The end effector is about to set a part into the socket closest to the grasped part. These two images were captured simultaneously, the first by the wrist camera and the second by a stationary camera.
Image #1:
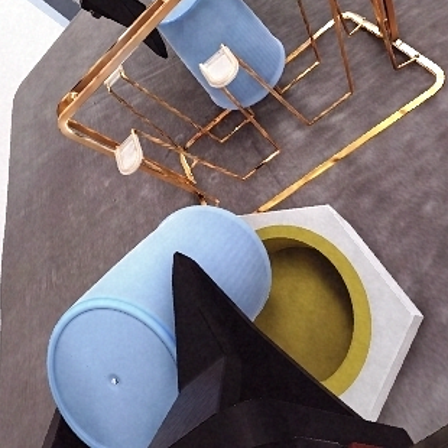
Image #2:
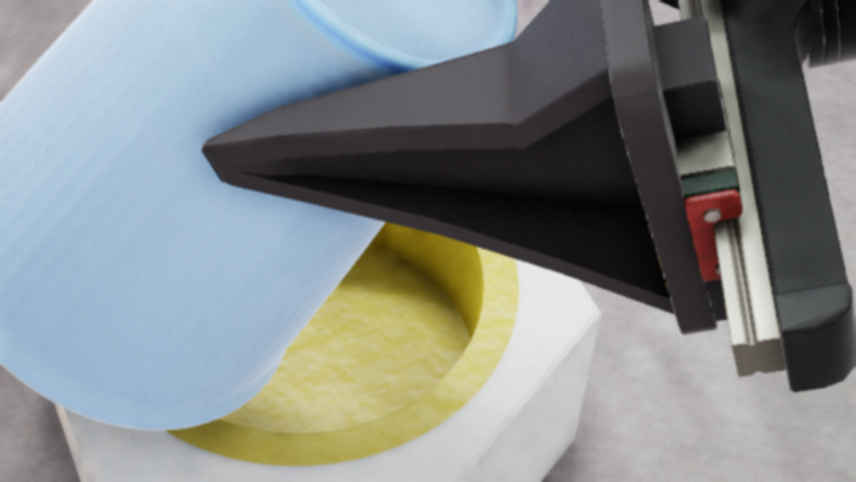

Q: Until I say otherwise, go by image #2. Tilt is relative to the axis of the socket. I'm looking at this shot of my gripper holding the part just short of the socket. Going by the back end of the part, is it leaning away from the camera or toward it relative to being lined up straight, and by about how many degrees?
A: Toward the camera, 8°
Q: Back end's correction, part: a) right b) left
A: b
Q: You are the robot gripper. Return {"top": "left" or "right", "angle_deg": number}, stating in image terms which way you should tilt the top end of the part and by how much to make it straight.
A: {"top": "left", "angle_deg": 30}
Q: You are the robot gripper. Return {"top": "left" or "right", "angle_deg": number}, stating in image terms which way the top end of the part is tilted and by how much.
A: {"top": "right", "angle_deg": 30}
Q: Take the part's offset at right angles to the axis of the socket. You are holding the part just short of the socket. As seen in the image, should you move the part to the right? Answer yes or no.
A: Yes
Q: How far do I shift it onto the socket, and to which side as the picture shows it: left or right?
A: 40 mm to the right
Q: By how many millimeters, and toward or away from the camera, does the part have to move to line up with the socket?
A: 11 mm away from the camera.
